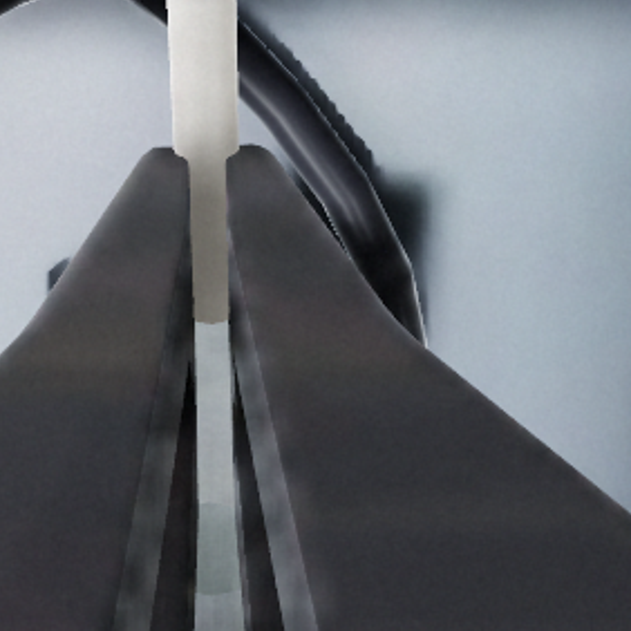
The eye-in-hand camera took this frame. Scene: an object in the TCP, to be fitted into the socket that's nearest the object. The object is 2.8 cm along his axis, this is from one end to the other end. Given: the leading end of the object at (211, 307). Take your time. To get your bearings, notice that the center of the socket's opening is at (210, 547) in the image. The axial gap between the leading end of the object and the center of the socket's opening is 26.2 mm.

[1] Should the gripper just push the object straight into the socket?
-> Not yet. Tilt the object's back end 3 degrees to the right, pivoting on its leading end. Then guide it straight in.
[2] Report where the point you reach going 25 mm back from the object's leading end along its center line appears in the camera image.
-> (202, 22)
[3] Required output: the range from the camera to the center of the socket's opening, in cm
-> 13.8 cm
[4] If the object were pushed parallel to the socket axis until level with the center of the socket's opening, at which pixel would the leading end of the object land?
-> (202, 550)
